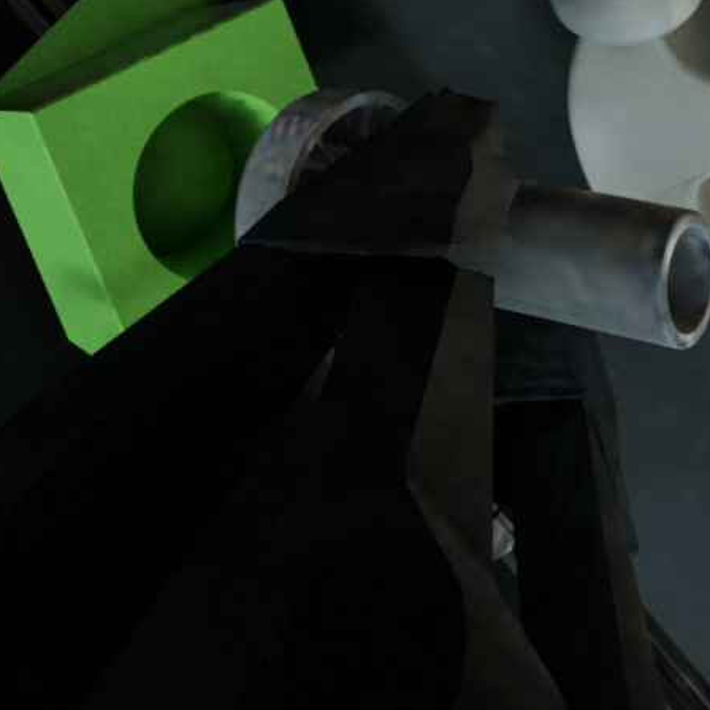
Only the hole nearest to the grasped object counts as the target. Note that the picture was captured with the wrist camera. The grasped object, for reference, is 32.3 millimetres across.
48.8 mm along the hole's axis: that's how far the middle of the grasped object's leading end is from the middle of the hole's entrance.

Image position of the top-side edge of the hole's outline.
x=243, y=92
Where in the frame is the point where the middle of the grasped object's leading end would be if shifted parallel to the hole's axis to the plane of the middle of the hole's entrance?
x=183, y=178
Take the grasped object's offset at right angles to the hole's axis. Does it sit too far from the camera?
No.
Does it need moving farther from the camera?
Yes.
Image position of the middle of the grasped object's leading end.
x=317, y=201
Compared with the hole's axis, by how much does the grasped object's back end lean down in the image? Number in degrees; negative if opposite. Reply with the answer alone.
1
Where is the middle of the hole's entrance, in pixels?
x=223, y=185
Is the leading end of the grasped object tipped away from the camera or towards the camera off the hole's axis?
towards
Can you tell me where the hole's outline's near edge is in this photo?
x=135, y=170
